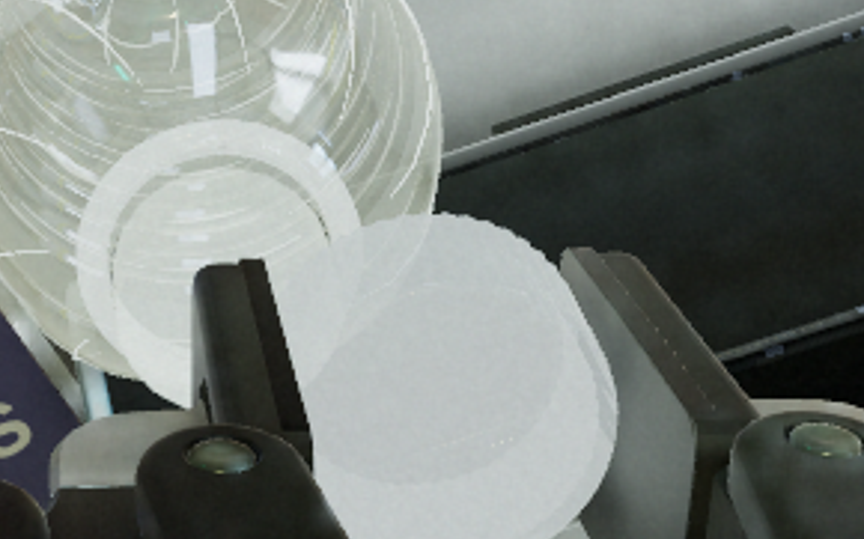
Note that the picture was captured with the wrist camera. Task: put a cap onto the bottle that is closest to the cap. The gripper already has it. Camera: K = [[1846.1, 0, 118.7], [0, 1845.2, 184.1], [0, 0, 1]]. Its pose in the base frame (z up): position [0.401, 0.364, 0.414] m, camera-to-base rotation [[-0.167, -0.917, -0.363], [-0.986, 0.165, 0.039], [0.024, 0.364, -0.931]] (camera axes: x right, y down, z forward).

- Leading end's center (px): [419, 361]
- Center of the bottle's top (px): [230, 313]
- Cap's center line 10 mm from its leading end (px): [440, 417]
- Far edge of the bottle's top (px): [259, 411]
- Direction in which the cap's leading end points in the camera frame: [-0.02, -0.38, 0.92]
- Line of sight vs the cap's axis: 29.8 degrees
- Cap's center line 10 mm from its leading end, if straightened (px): [440, 415]
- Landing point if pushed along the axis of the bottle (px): [374, 244]
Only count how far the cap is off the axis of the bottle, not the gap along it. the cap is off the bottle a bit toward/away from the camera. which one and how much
toward, 3 mm
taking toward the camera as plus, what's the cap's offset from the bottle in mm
+3 mm
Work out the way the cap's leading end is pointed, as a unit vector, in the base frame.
[0.02, 0.00, -1.00]
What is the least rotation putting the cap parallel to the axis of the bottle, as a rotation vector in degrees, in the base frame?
[0, 1, 0]
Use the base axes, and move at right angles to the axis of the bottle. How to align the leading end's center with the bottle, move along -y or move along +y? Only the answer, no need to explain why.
+y
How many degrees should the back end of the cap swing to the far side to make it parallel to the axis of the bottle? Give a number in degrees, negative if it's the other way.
-1.1
